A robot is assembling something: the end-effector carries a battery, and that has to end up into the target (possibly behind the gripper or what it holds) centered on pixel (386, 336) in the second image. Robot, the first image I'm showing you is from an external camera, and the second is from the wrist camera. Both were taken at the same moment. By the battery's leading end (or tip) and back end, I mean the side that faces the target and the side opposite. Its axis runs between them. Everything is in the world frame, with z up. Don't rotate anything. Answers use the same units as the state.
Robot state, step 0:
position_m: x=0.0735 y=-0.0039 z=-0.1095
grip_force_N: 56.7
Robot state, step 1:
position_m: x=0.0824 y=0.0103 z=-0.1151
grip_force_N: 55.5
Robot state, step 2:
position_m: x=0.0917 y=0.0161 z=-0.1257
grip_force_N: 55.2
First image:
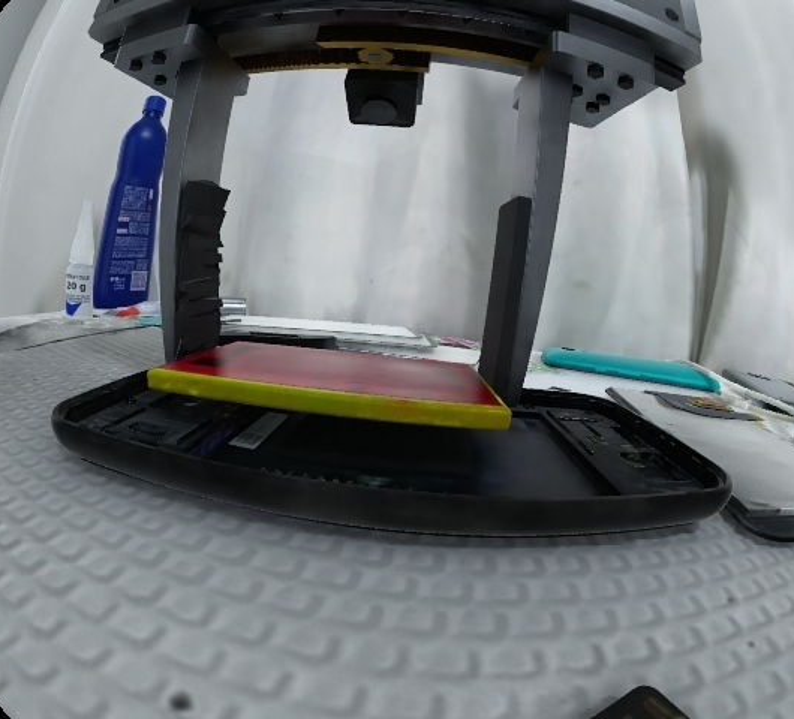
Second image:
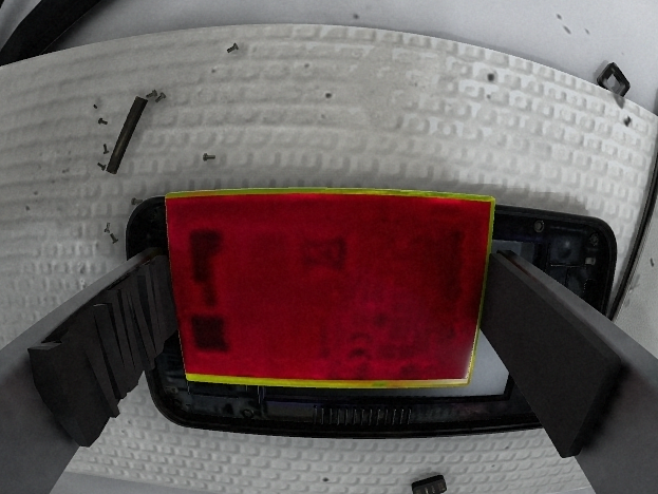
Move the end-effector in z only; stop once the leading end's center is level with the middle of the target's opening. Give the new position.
x=0.0917 y=0.0161 z=-0.1272

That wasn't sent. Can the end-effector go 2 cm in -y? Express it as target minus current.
x=0.0000 y=-0.0200 z=0.0000

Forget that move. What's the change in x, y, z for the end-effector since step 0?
x=0.0182 y=0.0200 z=-0.0162
